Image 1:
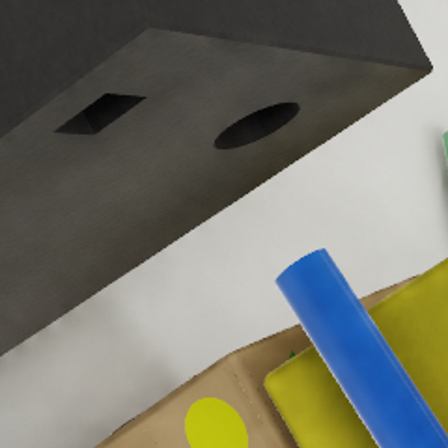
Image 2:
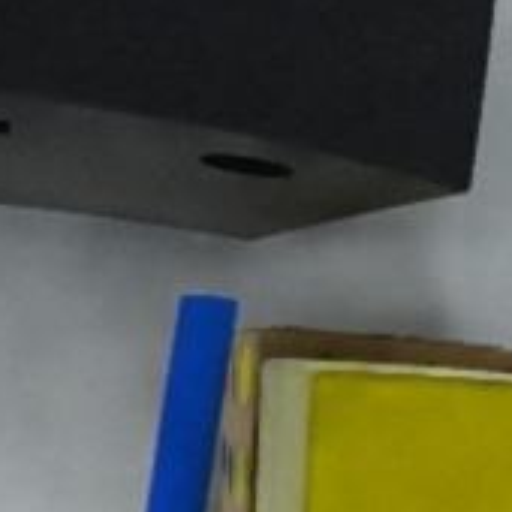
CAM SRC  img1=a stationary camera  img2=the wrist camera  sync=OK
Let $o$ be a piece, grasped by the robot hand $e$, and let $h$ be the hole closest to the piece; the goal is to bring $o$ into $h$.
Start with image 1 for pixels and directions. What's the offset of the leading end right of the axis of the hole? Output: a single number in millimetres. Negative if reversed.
-3.1
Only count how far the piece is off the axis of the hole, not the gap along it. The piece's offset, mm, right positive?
-3.1 mm
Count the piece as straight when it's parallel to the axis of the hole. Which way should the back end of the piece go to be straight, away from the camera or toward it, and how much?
Away from the camera, 5 degrees.
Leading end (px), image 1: (299, 265)
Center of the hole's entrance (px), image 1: (257, 126)
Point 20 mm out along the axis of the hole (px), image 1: (327, 265)
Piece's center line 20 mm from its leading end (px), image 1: (387, 399)
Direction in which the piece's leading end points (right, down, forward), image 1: [-0.51, -0.81, 0.29]
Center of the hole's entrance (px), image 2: (247, 166)
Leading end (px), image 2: (209, 298)
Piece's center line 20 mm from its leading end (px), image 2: (188, 445)
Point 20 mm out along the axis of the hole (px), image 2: (224, 311)
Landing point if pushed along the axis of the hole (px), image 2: (230, 166)
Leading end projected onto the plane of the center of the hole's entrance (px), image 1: (235, 136)
